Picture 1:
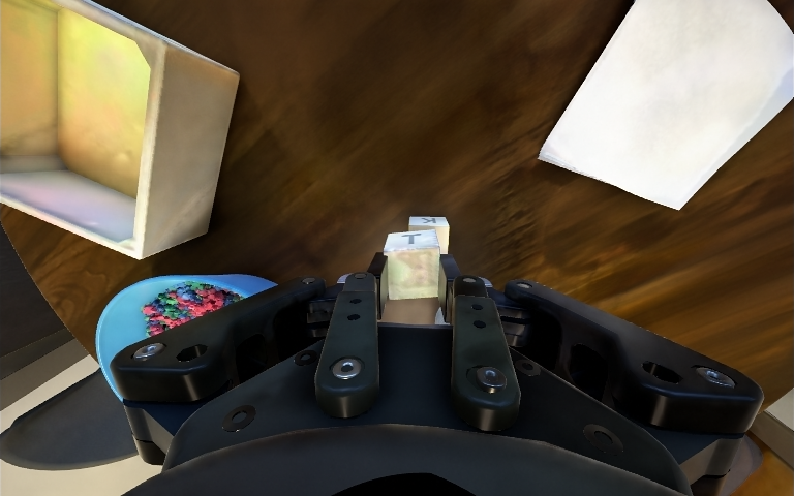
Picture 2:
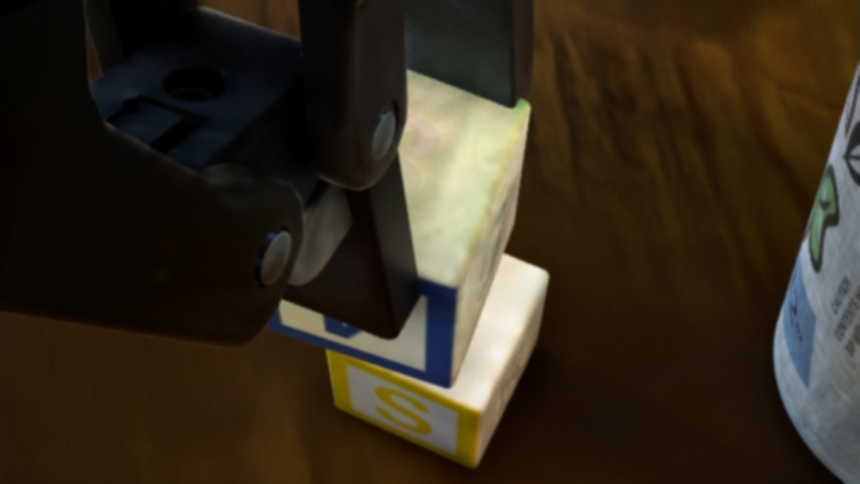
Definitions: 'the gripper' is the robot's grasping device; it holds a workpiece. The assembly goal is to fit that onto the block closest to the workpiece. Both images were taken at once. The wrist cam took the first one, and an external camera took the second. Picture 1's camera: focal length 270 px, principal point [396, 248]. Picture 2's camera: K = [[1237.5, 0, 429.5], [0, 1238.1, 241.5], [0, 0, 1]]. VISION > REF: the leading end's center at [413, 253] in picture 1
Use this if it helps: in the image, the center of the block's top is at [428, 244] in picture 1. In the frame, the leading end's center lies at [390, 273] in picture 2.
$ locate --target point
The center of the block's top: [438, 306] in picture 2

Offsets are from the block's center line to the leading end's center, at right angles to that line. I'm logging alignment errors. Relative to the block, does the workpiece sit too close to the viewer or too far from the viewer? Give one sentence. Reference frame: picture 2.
It sits too close to the viewer.
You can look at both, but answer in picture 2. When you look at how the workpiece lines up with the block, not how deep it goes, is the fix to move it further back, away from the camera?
Yes
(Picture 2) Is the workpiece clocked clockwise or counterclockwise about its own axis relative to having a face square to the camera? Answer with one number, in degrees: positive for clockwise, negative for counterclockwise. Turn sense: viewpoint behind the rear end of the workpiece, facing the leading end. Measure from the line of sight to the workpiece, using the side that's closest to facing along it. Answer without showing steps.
22
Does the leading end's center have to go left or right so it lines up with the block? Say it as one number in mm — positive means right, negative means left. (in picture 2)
7.7
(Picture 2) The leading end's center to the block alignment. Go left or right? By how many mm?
right, 7.7 mm
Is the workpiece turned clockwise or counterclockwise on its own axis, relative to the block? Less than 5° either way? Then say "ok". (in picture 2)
counterclockwise
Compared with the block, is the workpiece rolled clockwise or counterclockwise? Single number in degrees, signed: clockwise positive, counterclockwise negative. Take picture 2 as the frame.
-6
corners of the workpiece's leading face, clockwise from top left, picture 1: [387, 233], [435, 229], [438, 272], [392, 275]
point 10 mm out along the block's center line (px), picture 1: [428, 249]
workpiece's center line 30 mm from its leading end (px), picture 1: [413, 273]
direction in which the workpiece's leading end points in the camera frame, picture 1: [0.06, -0.34, 0.94]
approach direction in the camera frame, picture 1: [0.06, -0.33, 0.94]
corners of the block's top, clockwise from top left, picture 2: [399, 207], [552, 269], [482, 414], [321, 343]
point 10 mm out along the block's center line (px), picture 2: [439, 278]
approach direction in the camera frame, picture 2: [0.00, 0.50, 0.87]
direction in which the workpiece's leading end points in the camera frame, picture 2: [-0.01, 0.50, 0.86]
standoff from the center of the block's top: 27.1 mm
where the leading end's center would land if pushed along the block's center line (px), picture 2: [393, 351]
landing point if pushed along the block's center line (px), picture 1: [413, 240]
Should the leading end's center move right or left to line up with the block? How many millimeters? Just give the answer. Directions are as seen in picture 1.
right, 10.5 mm
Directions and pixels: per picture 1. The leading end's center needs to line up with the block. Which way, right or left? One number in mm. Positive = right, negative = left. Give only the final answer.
10.5
